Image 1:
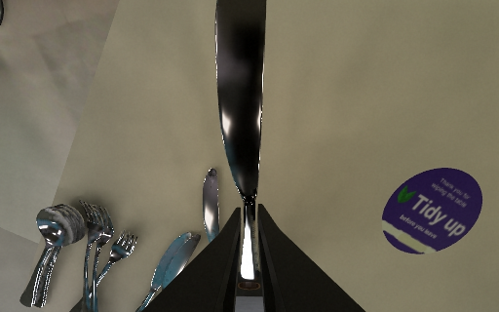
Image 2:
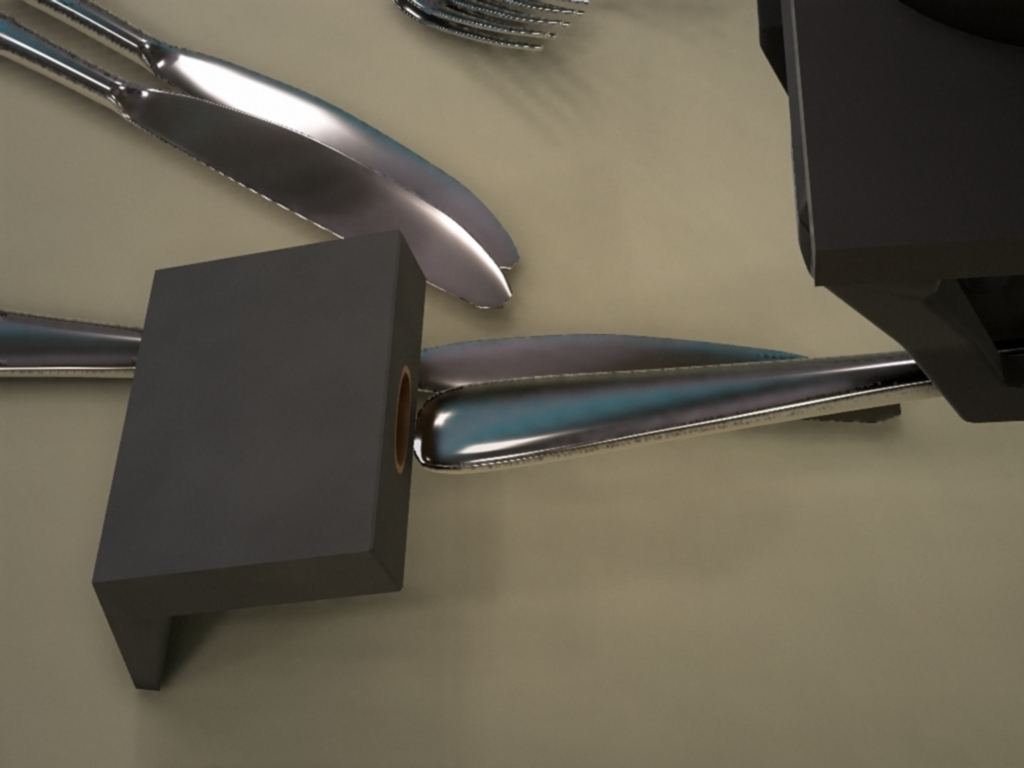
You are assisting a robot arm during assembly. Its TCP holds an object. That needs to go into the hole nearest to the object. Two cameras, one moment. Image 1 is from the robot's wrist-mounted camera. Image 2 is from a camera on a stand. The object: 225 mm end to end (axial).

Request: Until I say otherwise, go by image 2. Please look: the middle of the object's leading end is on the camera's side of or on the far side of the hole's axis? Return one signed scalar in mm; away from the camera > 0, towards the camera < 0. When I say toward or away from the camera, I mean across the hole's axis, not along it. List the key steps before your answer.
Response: Image 2: leading end at [416, 433], hole at [403, 418]
Image 1: leading end at [249, 279], hole at [249, 285]
Let g be the gap along the axis, d the offset away from image 2's camera, and s the offset downward in image 2
s ≈ 3.0 mm
In image 2 it looks 1.9 mm out along the axis: 0.95 g + 0.31 d = 1.9
In image 1 it looks 4.5 mm out along the axis: 0.32 g + 0.81 d + 0.48 s = 4.5
Solving: g = 0.9 mm, d = 3.4 mm
Final answer: 3.4
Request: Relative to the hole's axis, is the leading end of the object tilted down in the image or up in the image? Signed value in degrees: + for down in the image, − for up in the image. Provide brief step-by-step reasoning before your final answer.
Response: Leading end at [416, 433]
50 mm back along its center line: [694, 400]
If it were straight, that would be at [693, 396]
The difference has a component of 4.2 px down in the image
At about 5.87 px/mm, that's 4.2 / 5.87 = 0.7 mm
Its back end leans asin(0.7 / 50) = 1° that way, so its leading end points up in the image
Final answer: -1
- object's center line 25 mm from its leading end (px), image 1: [249, 267]
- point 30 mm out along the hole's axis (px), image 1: [248, 271]
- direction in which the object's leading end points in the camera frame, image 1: [0.00, 0.85, 0.53]
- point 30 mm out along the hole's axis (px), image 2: [568, 395]
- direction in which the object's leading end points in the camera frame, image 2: [-0.96, 0.12, 0.25]
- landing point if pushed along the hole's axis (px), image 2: [411, 434]
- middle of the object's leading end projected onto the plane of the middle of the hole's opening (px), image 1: [249, 280]
